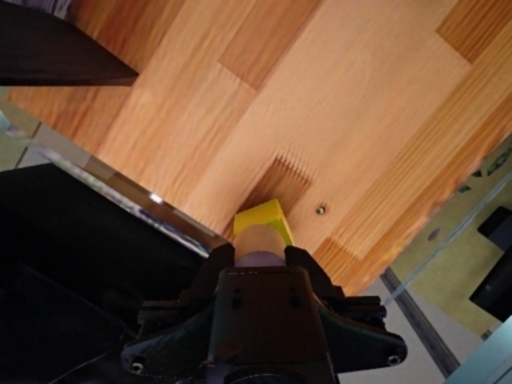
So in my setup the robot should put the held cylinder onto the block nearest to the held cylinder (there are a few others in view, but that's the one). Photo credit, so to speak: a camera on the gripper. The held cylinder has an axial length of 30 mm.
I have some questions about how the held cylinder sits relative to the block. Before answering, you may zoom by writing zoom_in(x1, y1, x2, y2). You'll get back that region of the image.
zoom_in(180, 170, 310, 300)
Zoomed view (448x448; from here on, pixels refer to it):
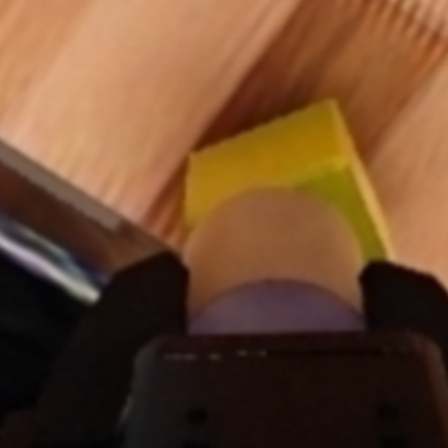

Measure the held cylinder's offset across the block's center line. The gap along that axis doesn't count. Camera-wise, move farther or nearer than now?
Farther

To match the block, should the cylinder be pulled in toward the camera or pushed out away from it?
Pushed out
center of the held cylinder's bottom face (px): (271, 265)
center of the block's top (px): (294, 258)
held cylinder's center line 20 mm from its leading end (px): (275, 331)
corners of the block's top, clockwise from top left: (181, 221), (345, 156), (405, 295), (246, 355)
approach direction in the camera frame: [-0.02, -0.32, 0.95]
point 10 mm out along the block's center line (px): (298, 287)
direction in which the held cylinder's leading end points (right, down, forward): [-0.01, -0.35, 0.94]
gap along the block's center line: 6 mm
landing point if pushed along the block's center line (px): (270, 248)
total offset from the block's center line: 4 mm
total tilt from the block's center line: 2°
